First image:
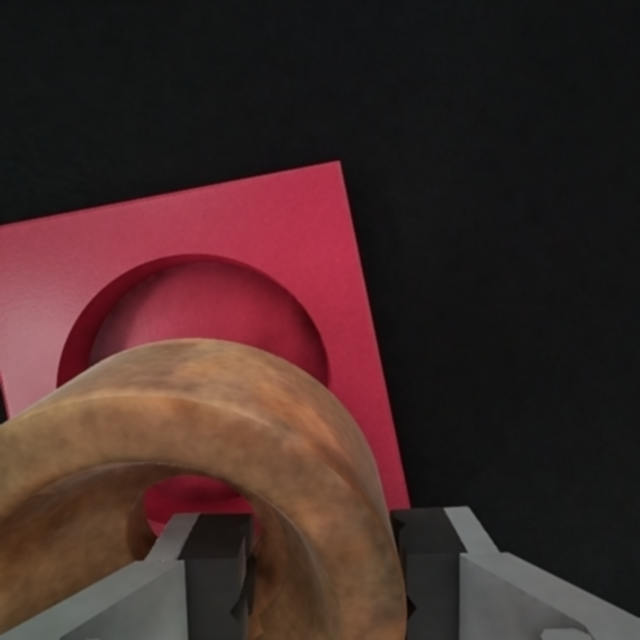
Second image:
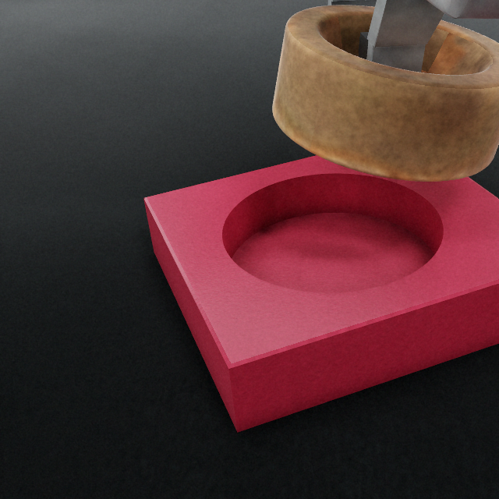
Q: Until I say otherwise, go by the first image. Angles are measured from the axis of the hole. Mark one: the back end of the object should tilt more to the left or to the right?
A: right
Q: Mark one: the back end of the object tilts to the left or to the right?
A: left
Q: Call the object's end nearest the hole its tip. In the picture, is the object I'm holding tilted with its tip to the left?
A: No
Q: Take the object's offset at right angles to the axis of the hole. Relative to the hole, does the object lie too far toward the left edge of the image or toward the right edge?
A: It lies too far toward the right edge.
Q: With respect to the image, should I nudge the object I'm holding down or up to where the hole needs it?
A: up
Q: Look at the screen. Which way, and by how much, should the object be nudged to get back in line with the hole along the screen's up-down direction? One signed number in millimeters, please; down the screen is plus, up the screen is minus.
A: -21 mm
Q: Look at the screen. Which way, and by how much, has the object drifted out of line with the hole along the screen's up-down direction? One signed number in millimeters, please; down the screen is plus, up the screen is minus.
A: +21 mm
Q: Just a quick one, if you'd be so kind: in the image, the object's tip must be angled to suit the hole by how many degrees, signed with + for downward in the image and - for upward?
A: +12°
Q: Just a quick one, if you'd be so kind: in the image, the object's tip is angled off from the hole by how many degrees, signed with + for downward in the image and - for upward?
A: -12°
